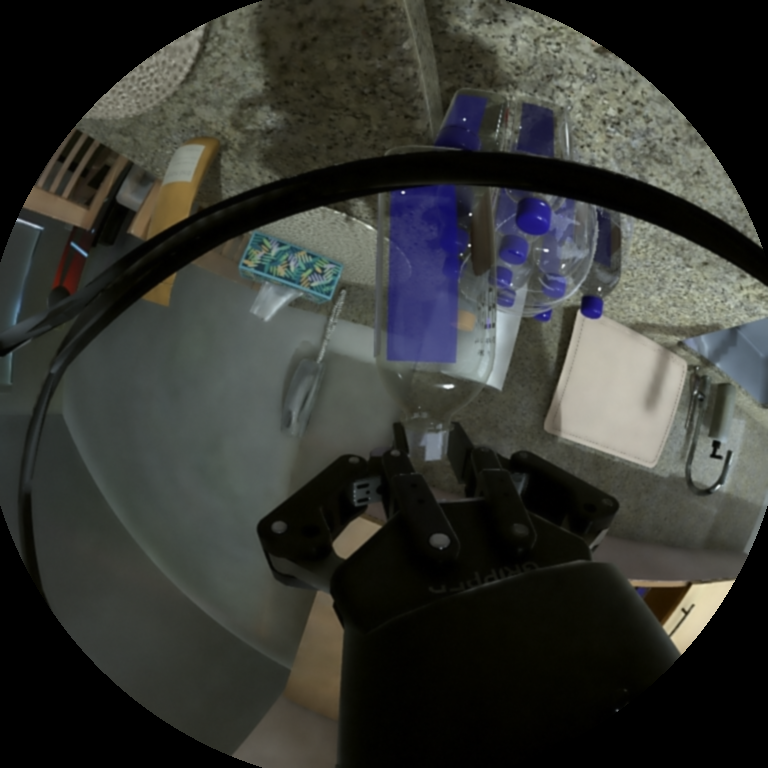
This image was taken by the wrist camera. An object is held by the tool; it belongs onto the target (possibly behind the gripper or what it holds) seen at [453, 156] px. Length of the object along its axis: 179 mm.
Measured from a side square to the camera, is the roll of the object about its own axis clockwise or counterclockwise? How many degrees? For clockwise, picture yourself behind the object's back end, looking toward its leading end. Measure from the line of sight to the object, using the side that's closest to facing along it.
7° clockwise

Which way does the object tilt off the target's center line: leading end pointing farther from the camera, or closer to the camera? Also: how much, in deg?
6° closer

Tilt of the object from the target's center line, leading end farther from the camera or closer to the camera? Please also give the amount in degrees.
6° closer

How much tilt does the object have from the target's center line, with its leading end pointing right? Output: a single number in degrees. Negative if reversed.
-17

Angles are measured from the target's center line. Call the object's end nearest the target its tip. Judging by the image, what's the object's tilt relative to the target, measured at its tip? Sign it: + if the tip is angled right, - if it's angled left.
-17°

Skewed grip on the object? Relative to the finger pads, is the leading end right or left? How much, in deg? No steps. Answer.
0°

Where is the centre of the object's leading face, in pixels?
(431, 169)

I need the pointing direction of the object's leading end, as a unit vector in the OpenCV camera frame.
[0.03, -0.99, -0.15]

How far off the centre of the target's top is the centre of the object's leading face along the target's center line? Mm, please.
19.6 mm

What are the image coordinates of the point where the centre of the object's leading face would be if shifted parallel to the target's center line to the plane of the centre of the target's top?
(438, 151)

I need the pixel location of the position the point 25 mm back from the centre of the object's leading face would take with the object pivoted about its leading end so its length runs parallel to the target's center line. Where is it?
(421, 196)
